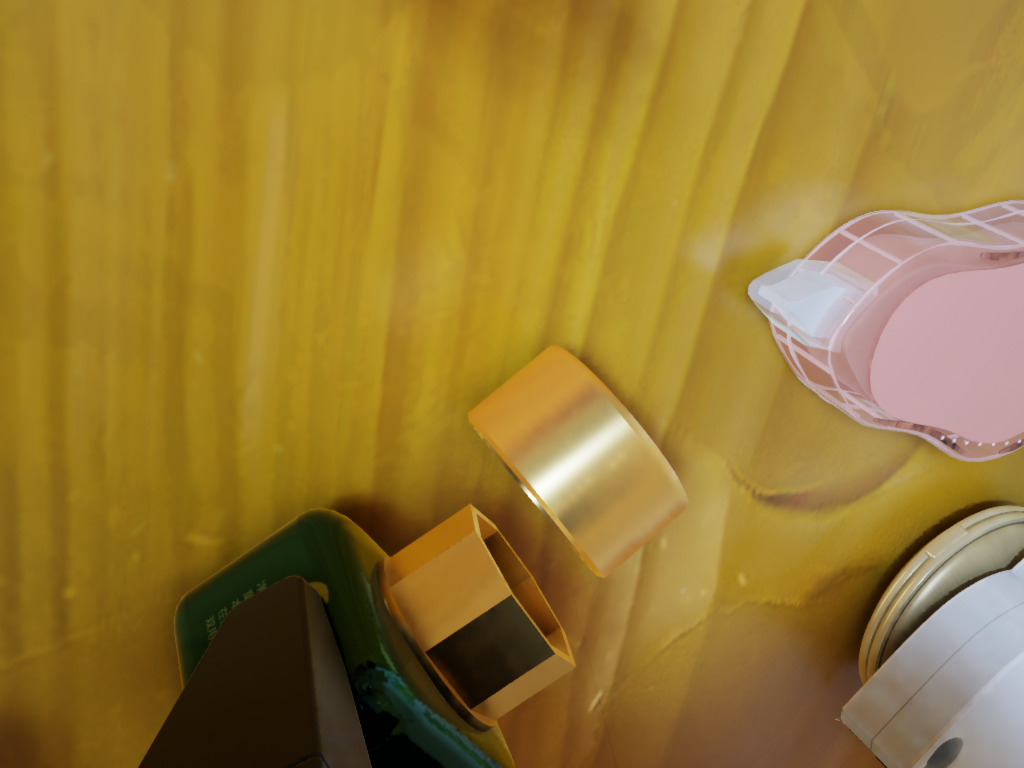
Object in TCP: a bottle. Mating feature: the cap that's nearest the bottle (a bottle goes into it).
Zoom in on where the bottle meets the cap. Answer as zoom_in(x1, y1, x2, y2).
zoom_in(260, 288, 740, 768)
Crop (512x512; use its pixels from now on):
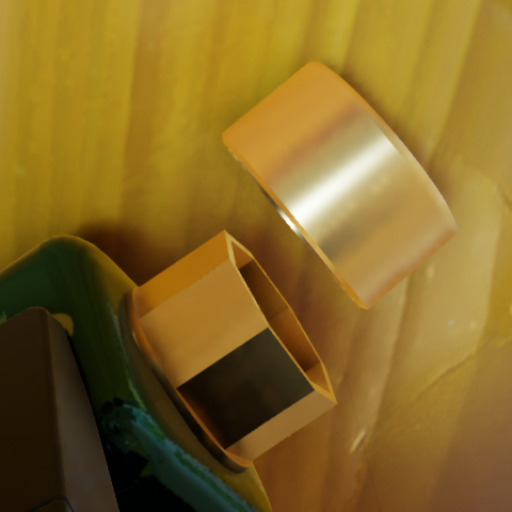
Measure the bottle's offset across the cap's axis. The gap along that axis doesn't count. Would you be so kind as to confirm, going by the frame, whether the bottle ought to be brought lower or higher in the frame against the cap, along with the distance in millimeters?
Higher, 8.3 mm
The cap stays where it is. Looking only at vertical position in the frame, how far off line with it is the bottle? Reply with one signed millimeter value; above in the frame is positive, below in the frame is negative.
-8.3 mm
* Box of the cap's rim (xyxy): [227, 146, 354, 301]
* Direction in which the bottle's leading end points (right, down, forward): [0.82, -0.57, -0.02]
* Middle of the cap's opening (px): [290, 223]
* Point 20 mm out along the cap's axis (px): [174, 320]
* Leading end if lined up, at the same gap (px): [243, 262]
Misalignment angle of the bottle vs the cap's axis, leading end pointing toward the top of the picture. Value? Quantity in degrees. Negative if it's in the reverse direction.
-5
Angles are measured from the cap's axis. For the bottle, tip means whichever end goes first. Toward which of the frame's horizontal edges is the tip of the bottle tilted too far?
Toward the bottom edge
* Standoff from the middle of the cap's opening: 8.1 mm
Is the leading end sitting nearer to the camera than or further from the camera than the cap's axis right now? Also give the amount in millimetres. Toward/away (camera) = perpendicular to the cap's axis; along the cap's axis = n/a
Unclear from this view: probably between 22.0 mm nearer and 4.0 mm nearer. A closer look or another angle would help.
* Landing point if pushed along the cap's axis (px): [332, 272]
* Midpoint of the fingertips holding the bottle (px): [98, 407]
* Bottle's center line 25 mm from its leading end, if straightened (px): [126, 445]
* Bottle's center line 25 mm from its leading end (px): [118, 426]
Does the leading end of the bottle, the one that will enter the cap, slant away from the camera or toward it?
toward
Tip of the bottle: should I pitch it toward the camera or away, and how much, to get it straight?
Away, 5°
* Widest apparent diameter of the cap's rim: 201 px
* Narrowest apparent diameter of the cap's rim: 5 px
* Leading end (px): [282, 314]
